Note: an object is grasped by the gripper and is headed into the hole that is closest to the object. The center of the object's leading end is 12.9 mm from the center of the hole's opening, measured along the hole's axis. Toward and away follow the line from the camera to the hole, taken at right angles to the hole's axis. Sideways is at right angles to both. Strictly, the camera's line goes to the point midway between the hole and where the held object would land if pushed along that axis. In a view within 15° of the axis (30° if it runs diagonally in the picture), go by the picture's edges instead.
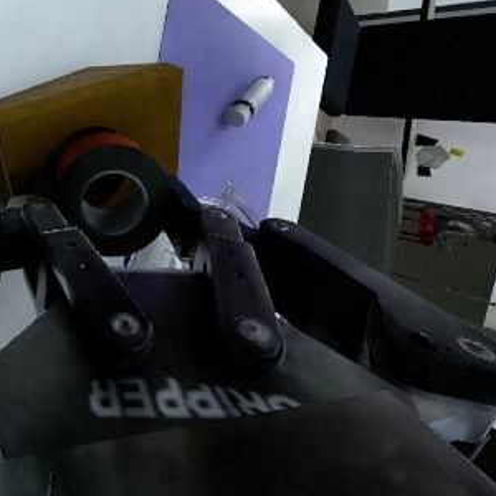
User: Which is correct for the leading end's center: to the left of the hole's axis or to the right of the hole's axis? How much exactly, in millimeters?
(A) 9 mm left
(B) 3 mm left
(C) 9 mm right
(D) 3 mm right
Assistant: D
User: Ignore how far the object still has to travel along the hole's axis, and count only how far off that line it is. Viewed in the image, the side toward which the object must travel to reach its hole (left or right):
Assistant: Left
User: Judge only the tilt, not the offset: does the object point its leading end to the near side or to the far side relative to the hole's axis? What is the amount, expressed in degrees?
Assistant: 25° to the far side
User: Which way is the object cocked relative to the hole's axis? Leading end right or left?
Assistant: right
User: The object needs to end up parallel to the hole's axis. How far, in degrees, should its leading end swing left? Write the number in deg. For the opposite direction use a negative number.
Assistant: 6
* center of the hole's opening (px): (87, 172)
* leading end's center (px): (103, 183)
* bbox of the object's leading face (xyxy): [53, 132, 154, 231]
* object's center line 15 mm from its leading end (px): (109, 194)
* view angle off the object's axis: 21°
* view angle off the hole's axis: 42°
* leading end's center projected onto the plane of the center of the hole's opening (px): (92, 170)
